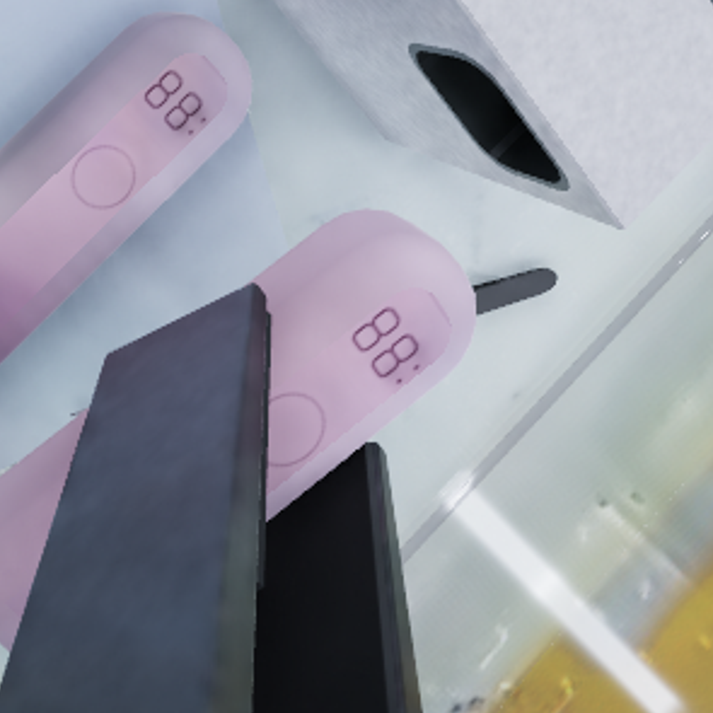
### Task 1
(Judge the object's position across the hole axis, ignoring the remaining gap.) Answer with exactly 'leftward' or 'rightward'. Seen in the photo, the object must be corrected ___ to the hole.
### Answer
leftward

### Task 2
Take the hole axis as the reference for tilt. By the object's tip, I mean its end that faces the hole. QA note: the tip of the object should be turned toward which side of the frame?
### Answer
Left

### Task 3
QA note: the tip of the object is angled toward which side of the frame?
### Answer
Right
